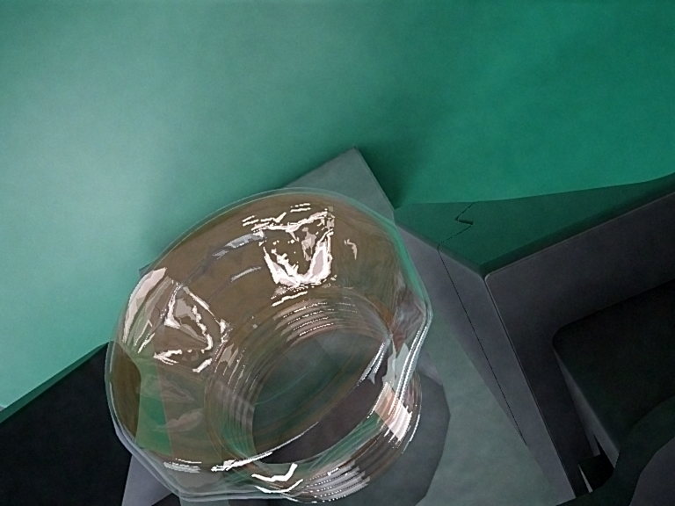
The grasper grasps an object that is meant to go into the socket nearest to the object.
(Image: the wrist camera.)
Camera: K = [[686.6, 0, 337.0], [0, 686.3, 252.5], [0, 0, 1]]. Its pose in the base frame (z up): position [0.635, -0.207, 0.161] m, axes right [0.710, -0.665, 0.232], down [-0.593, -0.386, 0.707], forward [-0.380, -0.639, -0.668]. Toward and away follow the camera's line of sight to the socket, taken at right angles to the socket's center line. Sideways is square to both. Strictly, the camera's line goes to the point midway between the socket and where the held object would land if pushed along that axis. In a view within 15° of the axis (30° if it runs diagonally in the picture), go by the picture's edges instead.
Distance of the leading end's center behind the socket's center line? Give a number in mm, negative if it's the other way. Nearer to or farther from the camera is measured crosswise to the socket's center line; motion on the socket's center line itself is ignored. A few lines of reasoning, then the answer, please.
Leading end at [329, 407], socket at [328, 425]
Gap along the axis ≈ 1.7 mm
Pushed straight in, it lands at [332, 410]
Its miss has a component of 8.2 px away from the viewer
Scale that way ≈ 3.72 px/mm
Offset = 8.2 / 3.72 = 2.2 mm
Final answer: 2.2
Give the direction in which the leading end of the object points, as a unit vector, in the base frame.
[-0.36, -0.93, 0.03]
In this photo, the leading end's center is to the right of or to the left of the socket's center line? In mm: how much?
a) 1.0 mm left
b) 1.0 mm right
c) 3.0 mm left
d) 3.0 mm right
d
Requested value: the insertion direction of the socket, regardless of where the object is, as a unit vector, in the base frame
[-0.35, -0.94, 0.00]
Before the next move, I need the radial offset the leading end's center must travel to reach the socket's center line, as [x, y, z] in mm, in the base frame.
[-1.6, 0.6, 3.3]
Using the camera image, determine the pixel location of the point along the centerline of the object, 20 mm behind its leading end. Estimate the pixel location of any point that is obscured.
[293, 365]
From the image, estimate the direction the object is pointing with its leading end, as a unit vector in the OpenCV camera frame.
[0.37, 0.59, 0.72]
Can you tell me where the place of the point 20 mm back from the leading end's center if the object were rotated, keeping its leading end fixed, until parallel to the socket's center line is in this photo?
[292, 368]
